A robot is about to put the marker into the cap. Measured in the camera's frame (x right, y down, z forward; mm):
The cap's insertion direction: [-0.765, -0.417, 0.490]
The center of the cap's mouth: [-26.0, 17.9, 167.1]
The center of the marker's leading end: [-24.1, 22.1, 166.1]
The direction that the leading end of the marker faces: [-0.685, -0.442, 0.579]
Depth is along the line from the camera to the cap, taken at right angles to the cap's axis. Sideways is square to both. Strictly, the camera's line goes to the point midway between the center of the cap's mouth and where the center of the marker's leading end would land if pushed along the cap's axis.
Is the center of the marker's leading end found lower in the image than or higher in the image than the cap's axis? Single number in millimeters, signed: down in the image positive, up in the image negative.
2.5
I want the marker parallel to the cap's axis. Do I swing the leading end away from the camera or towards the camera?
Towards
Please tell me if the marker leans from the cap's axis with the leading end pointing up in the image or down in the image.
Up
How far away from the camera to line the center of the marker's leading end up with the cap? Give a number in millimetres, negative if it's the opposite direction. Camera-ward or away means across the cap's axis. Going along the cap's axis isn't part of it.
-1.4
